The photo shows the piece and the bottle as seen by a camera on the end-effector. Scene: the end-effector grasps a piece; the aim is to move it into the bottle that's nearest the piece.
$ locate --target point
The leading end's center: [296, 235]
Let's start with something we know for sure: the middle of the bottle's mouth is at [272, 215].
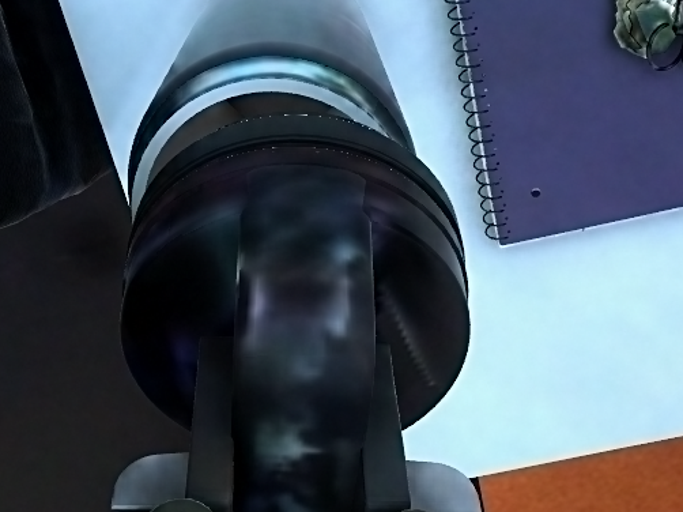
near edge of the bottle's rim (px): [275, 90]
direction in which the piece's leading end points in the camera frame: [-0.01, -0.59, 0.81]
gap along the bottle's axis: 26.1 mm
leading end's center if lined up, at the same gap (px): [269, 257]
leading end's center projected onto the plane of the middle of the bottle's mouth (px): [296, 195]
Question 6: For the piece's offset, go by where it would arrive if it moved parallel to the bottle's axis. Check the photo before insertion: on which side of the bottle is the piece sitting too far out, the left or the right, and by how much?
The right, 6.4 mm
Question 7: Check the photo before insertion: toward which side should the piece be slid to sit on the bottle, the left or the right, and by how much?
The left, 6.4 mm
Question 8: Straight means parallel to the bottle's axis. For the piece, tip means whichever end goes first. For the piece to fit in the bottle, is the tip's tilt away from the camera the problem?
No
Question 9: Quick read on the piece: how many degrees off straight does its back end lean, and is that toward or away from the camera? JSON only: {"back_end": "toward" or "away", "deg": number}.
{"back_end": "away", "deg": 13.0}
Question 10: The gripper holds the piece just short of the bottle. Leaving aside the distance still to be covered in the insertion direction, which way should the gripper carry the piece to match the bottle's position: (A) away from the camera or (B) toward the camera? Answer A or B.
A
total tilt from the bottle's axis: 13.0°
